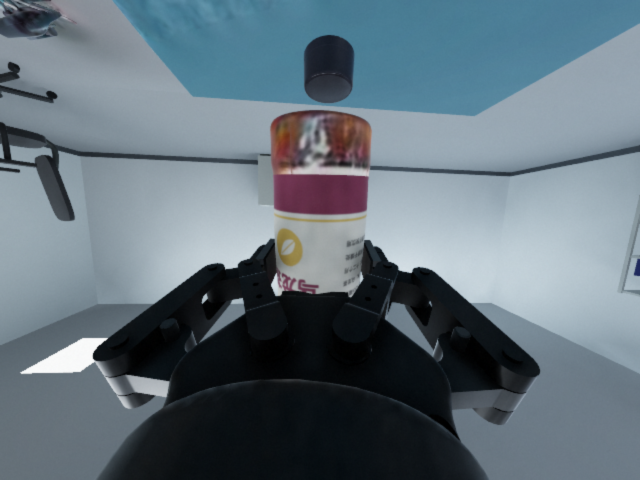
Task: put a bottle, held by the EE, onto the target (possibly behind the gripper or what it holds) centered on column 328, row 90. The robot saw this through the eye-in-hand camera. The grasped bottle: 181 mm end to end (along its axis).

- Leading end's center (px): (320, 124)
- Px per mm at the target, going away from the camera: 1.0
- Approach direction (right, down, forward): [0.03, -0.99, -0.13]

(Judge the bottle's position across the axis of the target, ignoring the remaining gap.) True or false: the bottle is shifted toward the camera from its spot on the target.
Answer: True

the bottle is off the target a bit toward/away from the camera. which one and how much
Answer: toward, 1.7 mm

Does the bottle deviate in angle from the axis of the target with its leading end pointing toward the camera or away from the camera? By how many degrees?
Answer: Toward, 10°
